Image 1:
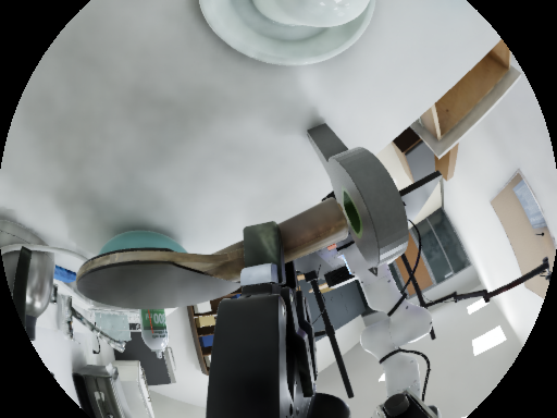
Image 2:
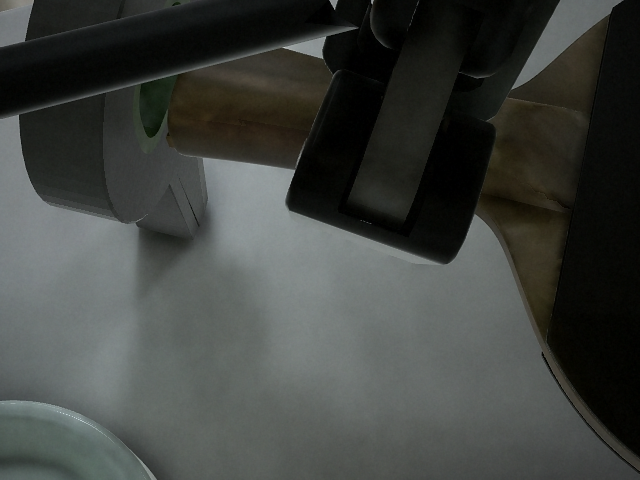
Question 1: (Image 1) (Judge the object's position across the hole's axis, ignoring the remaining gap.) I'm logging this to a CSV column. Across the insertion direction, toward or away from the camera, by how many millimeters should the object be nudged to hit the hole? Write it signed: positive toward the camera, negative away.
-5

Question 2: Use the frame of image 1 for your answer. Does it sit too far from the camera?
No.

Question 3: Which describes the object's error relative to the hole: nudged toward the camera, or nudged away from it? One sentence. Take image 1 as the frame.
It's nudged toward the camera.

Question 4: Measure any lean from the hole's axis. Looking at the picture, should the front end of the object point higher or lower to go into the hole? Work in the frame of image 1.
lower
